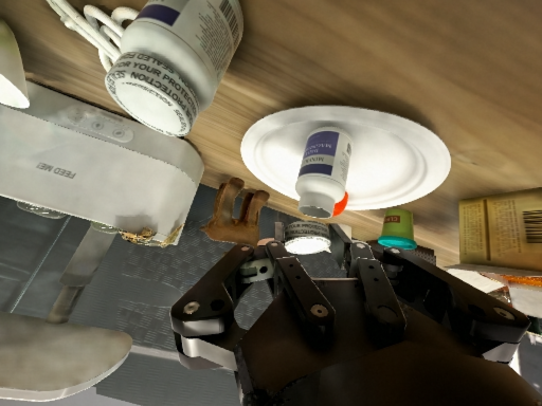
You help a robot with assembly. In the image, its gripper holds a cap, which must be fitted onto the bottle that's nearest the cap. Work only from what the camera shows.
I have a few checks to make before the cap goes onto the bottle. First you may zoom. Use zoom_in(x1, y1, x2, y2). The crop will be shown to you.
zoom_in(240, 170, 350, 280)
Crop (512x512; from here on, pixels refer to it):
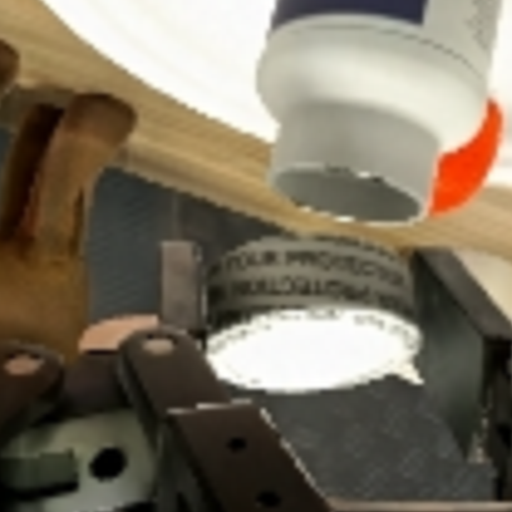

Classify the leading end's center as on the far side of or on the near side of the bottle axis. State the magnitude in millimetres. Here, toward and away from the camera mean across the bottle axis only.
Unclear from this view: probably between 9.0 mm to the near side and 5.0 mm to the far side. I'd look again from closer, or from another side.

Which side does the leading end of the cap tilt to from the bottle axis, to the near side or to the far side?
Far side

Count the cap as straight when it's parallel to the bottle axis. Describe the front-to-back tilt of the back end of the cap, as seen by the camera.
Leaning toward the camera

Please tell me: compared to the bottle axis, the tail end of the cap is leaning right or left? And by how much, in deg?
Right, 17°

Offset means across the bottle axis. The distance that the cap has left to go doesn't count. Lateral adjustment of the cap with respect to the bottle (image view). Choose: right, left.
Right

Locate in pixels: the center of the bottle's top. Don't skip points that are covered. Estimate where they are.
(345, 197)

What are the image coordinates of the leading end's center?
(300, 278)

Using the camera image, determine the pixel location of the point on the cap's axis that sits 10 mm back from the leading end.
(306, 328)

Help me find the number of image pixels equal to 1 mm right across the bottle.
5.2

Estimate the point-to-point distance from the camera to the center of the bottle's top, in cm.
18.2 cm

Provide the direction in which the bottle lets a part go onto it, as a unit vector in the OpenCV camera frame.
[0.27, -0.92, 0.30]

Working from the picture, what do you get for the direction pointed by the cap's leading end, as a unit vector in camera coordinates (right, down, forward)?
[-0.01, -0.83, 0.56]

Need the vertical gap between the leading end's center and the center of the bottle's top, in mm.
18.7 mm

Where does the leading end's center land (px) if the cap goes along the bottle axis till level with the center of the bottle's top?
(321, 187)
